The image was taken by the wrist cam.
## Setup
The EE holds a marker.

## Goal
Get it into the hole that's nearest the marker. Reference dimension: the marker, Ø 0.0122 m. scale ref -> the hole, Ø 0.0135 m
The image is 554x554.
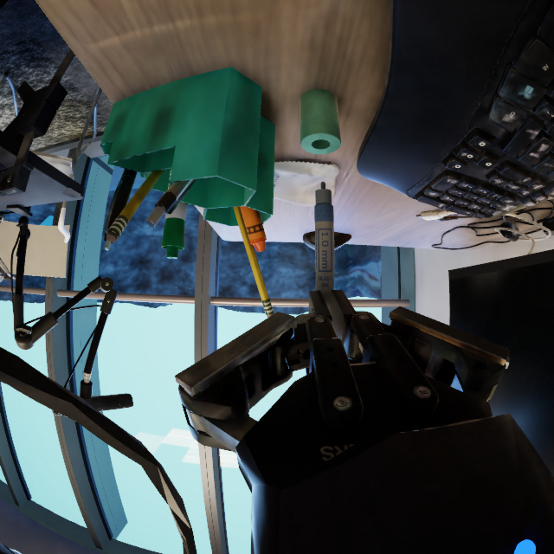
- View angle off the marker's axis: 72°
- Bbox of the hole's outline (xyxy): [311, 139, 330, 149]
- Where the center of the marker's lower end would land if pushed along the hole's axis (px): (320, 137)
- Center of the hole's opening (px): (320, 144)
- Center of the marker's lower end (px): (322, 181)
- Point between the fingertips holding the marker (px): (324, 304)

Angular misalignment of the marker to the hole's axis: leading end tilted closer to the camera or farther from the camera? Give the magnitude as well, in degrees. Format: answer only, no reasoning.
6° closer

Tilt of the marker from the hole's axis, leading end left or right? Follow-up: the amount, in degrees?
0°

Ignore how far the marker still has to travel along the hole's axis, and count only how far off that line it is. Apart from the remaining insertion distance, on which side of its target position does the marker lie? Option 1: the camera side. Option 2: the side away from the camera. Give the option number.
1

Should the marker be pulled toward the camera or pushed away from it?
pushed
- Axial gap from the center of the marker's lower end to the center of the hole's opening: 34.1 mm
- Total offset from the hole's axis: 8.9 mm
